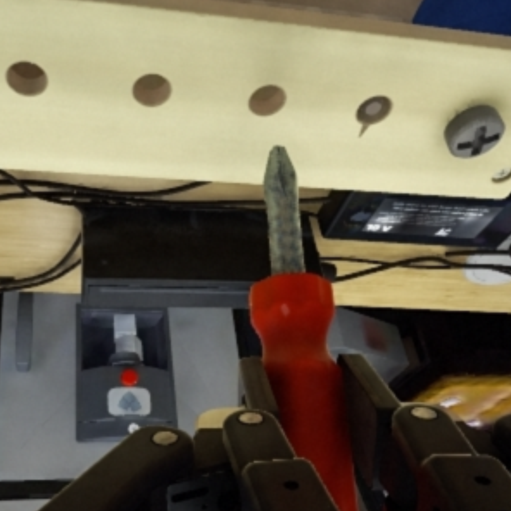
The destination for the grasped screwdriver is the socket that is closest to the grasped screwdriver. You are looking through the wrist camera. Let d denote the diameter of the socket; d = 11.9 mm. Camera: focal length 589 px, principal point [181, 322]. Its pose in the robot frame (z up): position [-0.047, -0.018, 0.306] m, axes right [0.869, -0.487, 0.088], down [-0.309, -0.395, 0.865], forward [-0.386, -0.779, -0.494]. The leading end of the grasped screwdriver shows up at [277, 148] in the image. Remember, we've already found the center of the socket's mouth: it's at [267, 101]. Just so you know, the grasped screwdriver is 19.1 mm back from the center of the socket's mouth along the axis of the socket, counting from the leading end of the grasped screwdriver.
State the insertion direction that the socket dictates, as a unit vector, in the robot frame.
[0.00, 0.00, -1.00]
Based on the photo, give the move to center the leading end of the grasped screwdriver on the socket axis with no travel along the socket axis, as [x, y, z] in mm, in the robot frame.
[1.1, 3.5, 0.0]
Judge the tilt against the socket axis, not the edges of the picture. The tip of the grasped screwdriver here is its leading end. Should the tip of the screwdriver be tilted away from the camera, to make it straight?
Yes
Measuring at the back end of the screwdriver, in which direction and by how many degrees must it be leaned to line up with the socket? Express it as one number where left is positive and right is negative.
-7°
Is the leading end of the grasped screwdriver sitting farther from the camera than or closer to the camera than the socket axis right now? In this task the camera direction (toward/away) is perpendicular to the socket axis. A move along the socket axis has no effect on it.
Farther
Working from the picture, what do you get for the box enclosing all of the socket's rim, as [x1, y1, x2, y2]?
[249, 86, 284, 115]
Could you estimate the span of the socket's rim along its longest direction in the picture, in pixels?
36
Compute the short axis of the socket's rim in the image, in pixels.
27
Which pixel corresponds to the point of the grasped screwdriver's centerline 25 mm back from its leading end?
[283, 213]
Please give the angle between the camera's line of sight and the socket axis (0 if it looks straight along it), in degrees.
42
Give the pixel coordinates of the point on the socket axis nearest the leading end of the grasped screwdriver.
[276, 140]
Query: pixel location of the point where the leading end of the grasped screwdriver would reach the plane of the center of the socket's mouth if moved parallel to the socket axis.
[268, 109]
